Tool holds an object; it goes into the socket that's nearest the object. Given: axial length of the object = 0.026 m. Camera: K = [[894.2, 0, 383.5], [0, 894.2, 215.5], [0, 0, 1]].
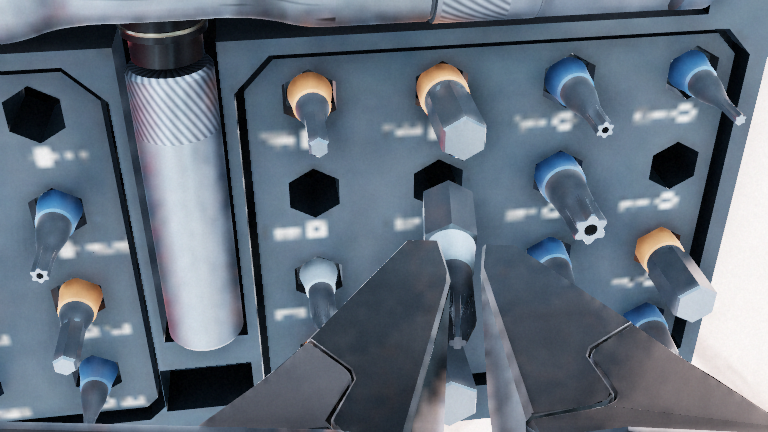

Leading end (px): (447, 199)
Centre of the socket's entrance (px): (438, 183)
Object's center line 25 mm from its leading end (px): (457, 338)
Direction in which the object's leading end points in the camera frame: [0.01, -0.62, 0.78]
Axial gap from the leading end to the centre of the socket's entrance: 11 mm
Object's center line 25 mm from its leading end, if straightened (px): (493, 321)
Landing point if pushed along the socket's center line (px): (431, 157)
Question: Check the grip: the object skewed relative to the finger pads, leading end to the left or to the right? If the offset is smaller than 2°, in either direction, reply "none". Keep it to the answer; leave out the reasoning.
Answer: none
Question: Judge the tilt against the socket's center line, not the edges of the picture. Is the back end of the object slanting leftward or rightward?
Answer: It slants leftward.
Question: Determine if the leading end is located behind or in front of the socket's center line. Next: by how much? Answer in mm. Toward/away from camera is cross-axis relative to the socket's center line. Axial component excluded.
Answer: In front, 5 mm
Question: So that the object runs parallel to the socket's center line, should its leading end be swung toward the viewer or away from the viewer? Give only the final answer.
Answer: Away
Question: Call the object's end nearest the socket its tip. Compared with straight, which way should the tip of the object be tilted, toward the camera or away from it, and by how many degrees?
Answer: Away from the camera, 2°
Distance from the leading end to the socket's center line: 5 mm
